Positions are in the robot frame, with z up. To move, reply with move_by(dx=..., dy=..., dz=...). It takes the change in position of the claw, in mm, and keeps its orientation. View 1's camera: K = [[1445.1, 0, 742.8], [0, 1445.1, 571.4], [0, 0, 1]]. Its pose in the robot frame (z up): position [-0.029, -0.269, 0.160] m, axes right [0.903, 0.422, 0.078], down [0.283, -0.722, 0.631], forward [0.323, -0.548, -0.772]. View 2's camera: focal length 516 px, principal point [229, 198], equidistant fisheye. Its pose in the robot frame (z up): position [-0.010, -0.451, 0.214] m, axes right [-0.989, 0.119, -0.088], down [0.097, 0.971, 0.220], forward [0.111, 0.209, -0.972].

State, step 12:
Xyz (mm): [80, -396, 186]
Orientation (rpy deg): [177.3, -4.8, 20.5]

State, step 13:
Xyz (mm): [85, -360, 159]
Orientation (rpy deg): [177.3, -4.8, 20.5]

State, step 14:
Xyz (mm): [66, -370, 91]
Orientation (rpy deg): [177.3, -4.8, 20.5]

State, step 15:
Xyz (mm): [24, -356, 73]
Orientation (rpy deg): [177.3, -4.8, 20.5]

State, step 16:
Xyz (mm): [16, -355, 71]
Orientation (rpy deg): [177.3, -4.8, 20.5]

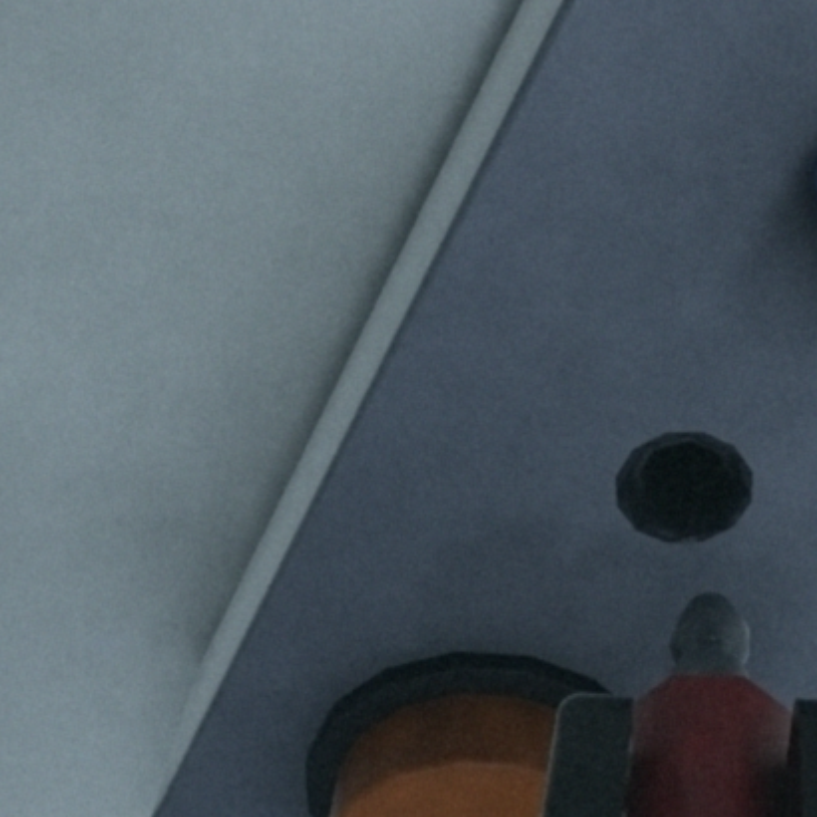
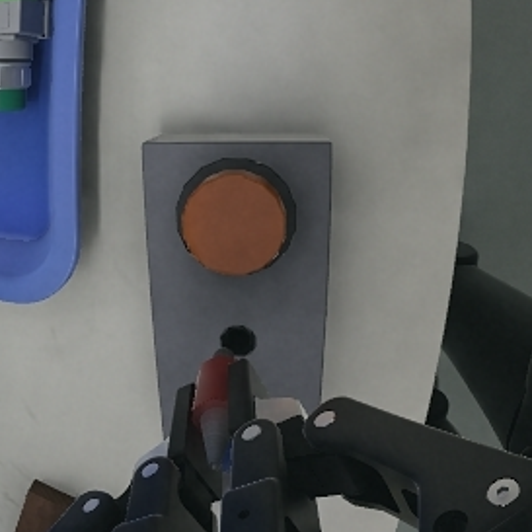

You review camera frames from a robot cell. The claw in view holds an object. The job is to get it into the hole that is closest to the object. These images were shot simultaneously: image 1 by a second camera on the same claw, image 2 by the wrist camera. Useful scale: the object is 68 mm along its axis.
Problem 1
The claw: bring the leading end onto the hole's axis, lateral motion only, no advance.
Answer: move_by(dx=-4, dy=4, dz=0)
